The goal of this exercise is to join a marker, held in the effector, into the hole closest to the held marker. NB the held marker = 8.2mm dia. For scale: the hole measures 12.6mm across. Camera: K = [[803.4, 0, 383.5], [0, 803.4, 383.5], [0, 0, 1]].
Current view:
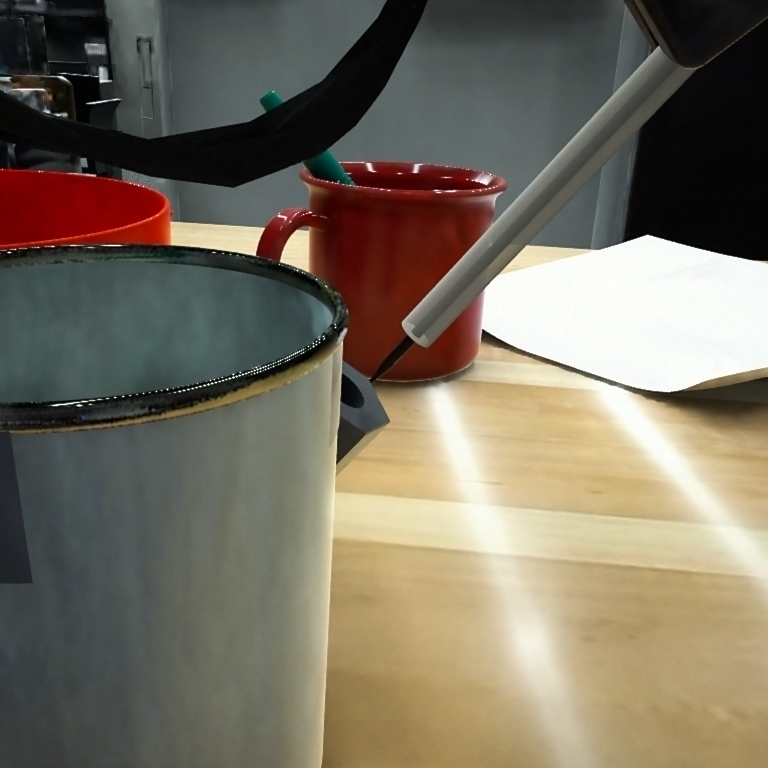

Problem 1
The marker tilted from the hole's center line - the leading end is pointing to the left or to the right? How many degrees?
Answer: 0 degrees
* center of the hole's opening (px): (343, 388)
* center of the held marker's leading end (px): (370, 381)
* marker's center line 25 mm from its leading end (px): (442, 305)
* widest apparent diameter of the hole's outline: 54 px
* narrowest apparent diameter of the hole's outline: 23 px
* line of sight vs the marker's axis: 66 degrees
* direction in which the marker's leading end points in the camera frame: [-0.64, 0.66, 0.39]
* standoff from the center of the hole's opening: 5.5 mm
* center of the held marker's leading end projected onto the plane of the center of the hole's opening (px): (355, 397)
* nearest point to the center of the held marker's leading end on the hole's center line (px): (358, 372)
